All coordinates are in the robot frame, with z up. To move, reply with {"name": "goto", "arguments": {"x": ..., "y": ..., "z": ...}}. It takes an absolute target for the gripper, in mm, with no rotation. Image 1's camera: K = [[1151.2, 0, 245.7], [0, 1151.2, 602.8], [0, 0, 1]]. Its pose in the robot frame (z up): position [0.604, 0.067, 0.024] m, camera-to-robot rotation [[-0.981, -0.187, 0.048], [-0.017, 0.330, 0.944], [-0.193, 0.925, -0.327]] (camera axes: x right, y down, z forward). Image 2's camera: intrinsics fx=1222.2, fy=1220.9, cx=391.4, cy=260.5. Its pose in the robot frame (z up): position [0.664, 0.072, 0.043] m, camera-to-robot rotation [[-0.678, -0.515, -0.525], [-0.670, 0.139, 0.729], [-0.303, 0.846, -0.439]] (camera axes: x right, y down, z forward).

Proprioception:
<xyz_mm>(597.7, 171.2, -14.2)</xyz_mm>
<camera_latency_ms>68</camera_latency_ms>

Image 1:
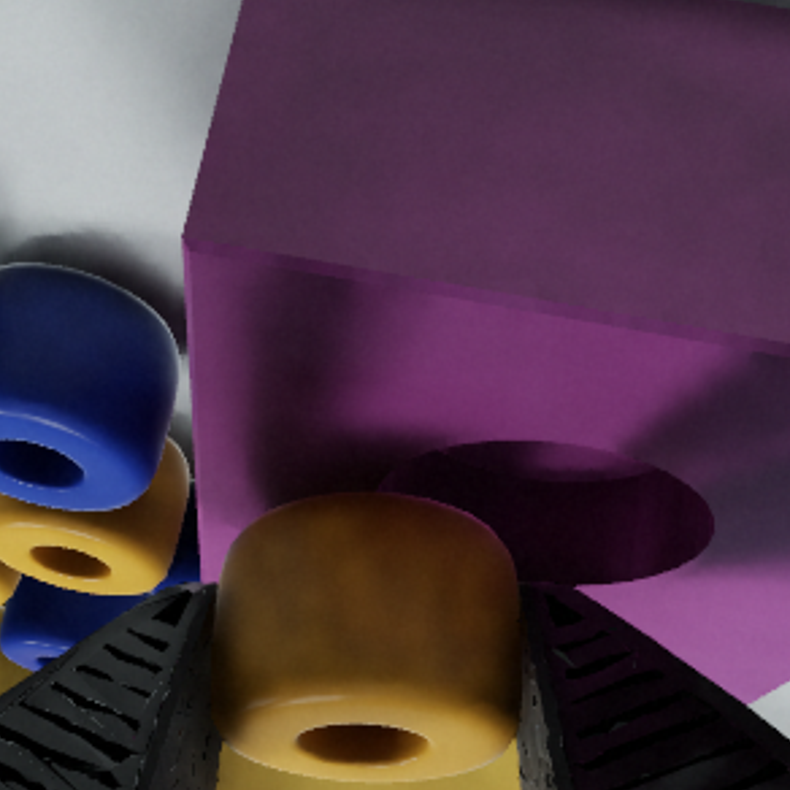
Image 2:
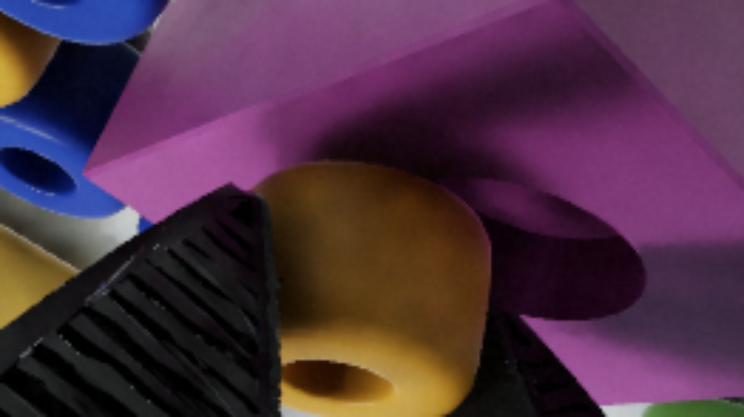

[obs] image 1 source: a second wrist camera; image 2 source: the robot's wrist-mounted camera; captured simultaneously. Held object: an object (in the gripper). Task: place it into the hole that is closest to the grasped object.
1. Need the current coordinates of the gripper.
(597.7, 171.2, -14.2)

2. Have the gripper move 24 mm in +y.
{"name": "goto", "arguments": {"x": 597.7, "y": 195.2, "z": -14.2}}
